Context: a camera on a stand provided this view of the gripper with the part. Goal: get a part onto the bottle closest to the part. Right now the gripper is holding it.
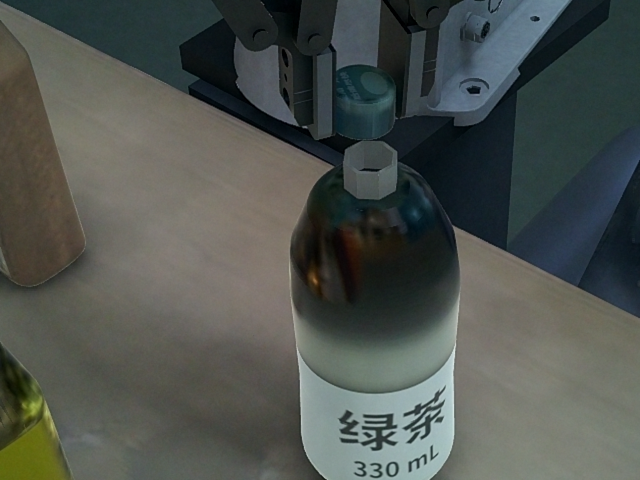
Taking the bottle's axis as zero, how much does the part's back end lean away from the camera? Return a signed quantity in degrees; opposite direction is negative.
1
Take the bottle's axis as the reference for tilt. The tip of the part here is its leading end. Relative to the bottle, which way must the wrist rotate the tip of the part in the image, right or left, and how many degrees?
Right, 3 degrees
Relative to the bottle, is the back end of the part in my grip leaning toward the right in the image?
Yes
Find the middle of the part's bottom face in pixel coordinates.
(360, 119)
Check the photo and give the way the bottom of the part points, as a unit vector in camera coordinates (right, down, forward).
[-0.01, 0.74, 0.67]
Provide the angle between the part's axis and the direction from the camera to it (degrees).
53
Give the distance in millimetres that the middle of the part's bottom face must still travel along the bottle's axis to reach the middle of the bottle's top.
18 mm
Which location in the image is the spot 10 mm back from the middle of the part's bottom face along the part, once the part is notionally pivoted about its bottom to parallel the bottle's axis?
(360, 96)
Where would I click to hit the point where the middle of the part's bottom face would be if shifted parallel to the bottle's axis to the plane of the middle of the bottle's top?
(362, 159)
